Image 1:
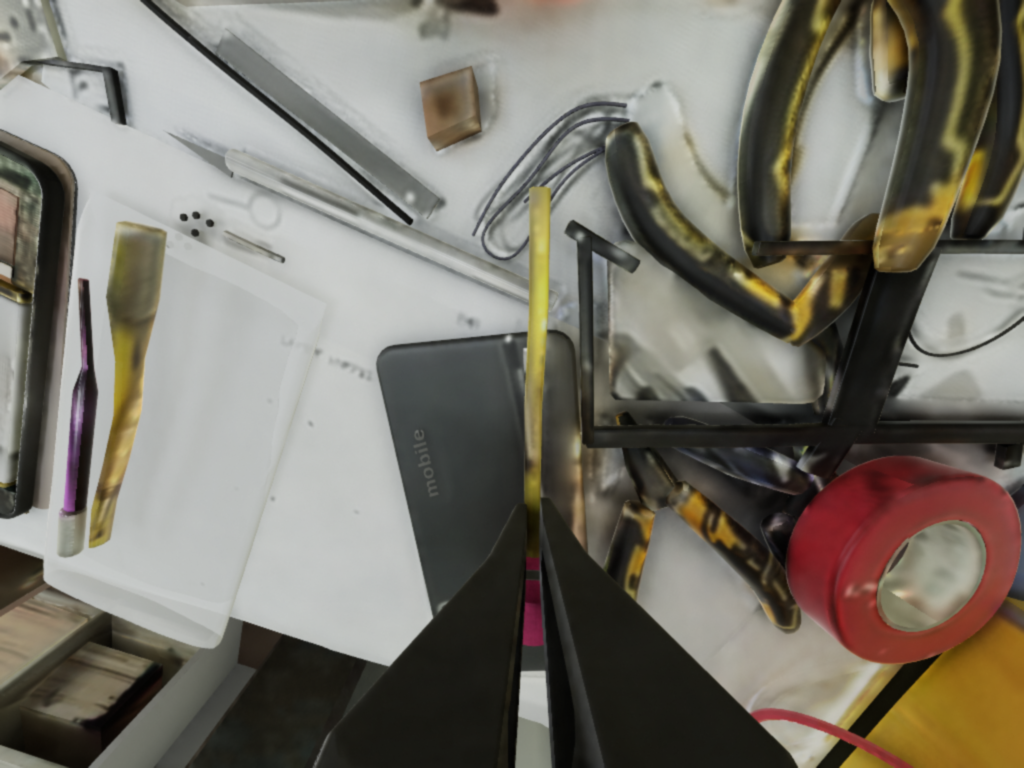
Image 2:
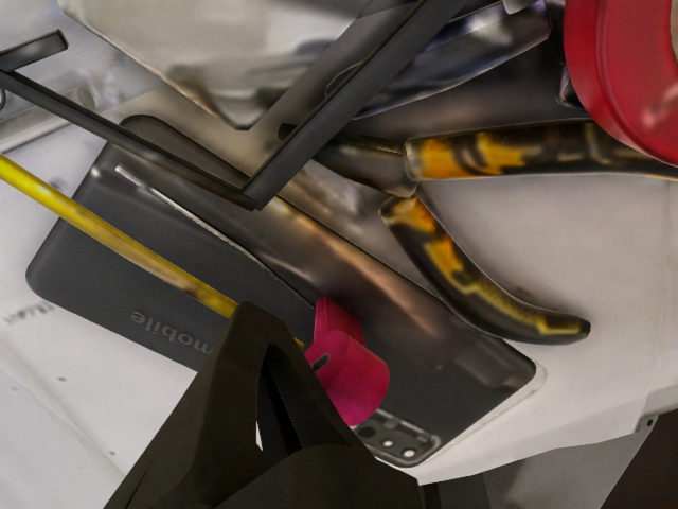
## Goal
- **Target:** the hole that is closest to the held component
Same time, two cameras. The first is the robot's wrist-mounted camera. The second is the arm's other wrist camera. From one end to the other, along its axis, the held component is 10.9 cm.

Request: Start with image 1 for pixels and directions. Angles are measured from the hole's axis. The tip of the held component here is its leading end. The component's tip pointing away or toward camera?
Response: away
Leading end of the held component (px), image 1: (532, 555)
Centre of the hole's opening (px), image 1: (532, 575)
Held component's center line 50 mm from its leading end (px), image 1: (535, 417)
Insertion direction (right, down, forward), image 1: [-0.01, 0.96, 0.26]
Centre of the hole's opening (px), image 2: (320, 363)
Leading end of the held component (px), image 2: (298, 350)
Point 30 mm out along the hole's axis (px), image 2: (238, 308)
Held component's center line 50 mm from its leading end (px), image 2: (146, 255)
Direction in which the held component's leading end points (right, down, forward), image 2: [0.71, 0.53, 0.47]
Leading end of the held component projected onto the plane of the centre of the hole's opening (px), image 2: (319, 364)
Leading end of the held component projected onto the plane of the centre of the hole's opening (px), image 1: (532, 575)
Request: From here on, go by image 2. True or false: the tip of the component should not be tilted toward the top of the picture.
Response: True
